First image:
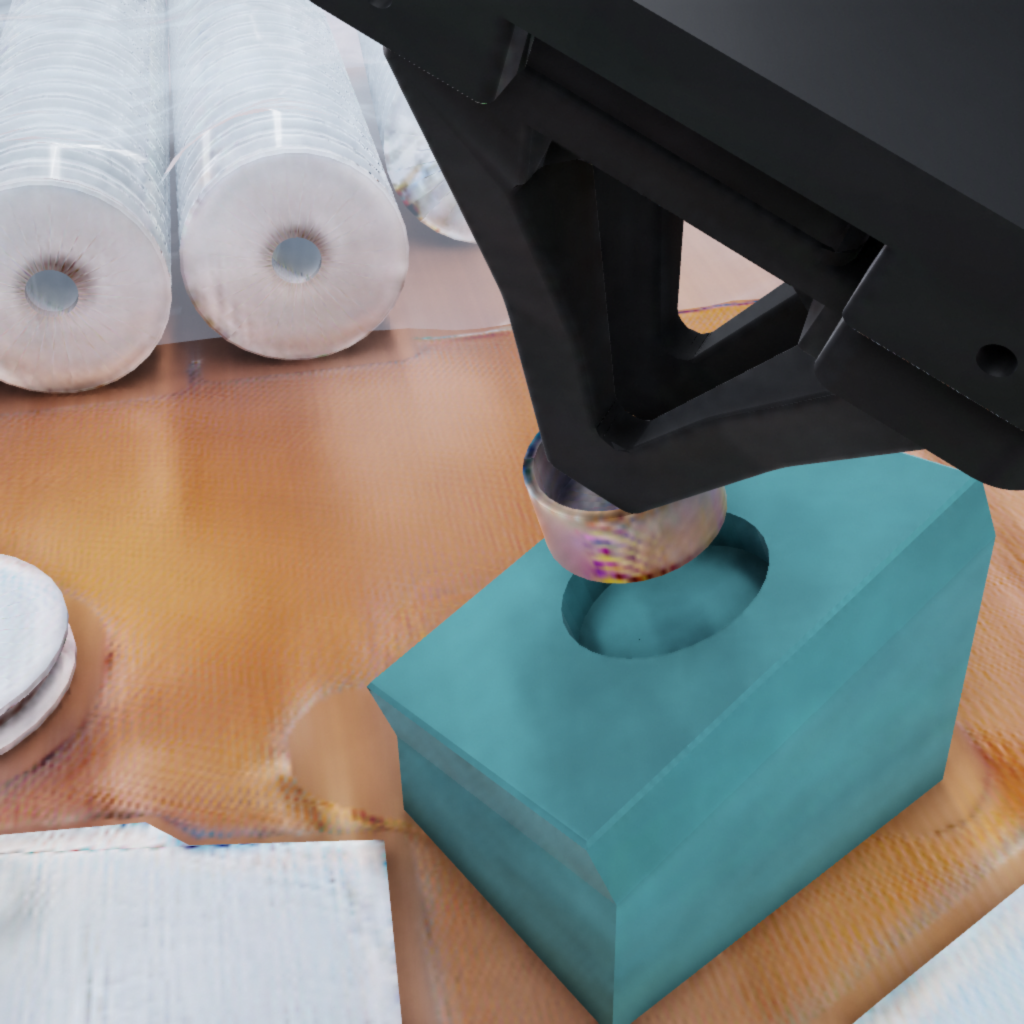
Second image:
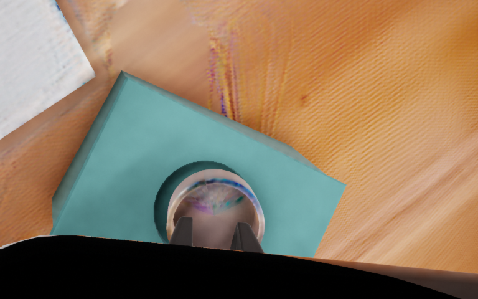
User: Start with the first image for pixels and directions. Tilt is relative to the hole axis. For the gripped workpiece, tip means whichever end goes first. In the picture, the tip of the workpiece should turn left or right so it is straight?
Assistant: right

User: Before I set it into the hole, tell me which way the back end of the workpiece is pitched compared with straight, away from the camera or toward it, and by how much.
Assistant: Toward the camera by 7.9°

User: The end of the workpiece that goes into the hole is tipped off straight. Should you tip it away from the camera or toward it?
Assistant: toward

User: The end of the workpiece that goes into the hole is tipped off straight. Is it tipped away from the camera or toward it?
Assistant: away

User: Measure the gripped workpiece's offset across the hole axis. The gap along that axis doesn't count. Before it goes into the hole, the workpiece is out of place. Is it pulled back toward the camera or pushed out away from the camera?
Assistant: Pushed out
